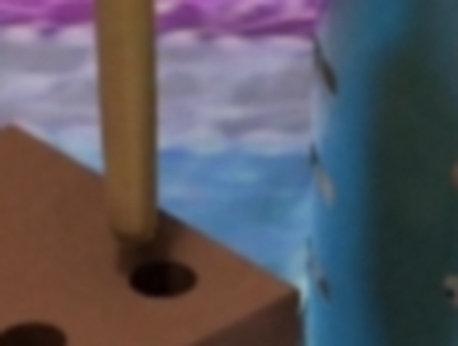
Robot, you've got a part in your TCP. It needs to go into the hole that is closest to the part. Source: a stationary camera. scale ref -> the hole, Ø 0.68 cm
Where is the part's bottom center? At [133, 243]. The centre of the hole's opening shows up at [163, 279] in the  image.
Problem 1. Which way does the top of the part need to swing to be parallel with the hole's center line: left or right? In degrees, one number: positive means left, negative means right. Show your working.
Bottom at [133, 243]
10 mm back along its center line: [129, 146]
If it were straight, that would be at [131, 155]
The difference has a component of 1.9 px left
At about 10.54 px/mm, that's 1.9 / 10.54 = 0.2 mm
Its top leans asin(0.2 / 10) = 1° that way, so its bottom points right
Final answer: -1

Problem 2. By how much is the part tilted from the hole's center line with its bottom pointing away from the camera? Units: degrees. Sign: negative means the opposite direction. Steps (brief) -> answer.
Bottom at [133, 243]
10 mm back along its center line: [129, 146]
If it were straight, that would be at [131, 155]
The difference has a component of 11.3 px away from the camera
At about 4.98 px/mm, that's 11.3 / 4.98 = 2.3 mm
Its top leans asin(2.3 / 10) = 13° that way, so its bottom points toward the camera
Final answer: -13

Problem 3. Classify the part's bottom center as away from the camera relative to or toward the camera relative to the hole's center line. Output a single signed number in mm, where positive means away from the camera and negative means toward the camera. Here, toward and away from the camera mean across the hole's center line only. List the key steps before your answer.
Bottom at [133, 243], hole at [163, 279]
Gap along the axis ≈ 3.7 mm
Pushed straight in, it lands at [133, 274]
Its miss has a component of 5.1 px away from the camera
Scale that way ≈ 5.47 px/mm
Offset = 5.1 / 5.47 = 0.9 mm
Final answer: 0.9

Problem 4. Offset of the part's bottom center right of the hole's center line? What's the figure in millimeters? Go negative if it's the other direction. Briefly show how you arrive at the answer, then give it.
Bottom at [133, 243], hole at [163, 279]
Gap along the axis ≈ 3.7 mm
Pushed straight in, it lands at [133, 274]
Its miss has a component of 29.3 px left
Scale that way ≈ 10.18 px/mm
Offset = 29.3 / 10.18 = 2.9 mm
Final answer: -2.9
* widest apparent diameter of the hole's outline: 69 px
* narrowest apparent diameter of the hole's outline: 37 px
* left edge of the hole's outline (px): [128, 280]
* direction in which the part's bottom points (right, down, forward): [-0.02, 0.96, 0.27]
